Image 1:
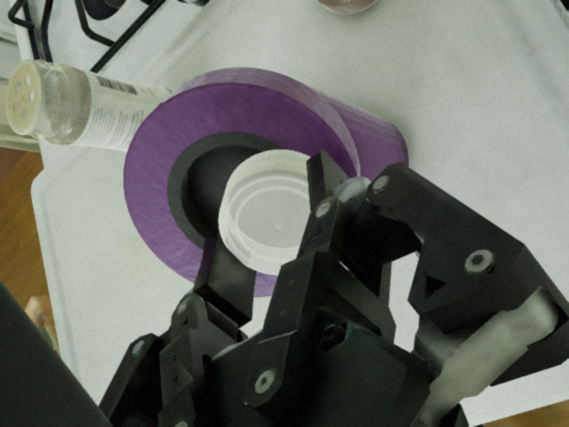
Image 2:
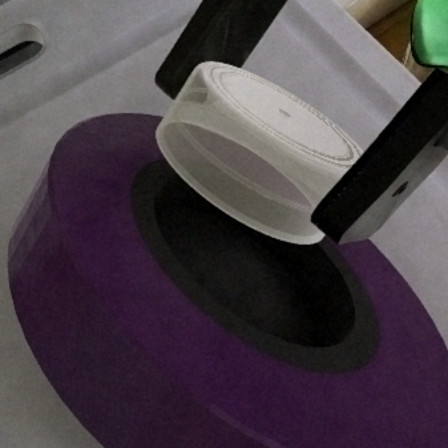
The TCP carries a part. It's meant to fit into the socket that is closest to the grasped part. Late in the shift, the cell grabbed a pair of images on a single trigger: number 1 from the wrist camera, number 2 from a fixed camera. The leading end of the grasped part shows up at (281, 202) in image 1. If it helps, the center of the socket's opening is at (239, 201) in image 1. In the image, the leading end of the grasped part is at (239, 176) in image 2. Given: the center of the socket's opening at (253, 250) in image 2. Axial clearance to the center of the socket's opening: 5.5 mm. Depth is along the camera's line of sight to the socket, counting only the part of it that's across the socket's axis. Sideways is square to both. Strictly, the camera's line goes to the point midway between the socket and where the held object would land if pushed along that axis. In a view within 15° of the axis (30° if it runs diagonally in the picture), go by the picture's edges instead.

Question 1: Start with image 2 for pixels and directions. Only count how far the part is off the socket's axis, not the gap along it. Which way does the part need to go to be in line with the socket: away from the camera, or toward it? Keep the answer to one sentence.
It needs to go toward the camera.

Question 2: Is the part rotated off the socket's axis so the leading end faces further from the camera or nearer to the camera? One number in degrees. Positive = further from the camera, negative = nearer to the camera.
-4

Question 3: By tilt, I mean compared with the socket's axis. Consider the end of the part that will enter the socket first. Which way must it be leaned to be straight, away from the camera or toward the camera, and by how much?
Away from the camera, 4°
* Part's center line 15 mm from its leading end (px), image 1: (279, 222)
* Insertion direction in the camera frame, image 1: [0.12, -0.48, 0.87]
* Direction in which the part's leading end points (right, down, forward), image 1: [0.05, -0.50, 0.86]
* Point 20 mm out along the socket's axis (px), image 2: (310, 181)
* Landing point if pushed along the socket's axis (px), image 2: (226, 194)
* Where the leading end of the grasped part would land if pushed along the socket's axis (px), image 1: (283, 195)
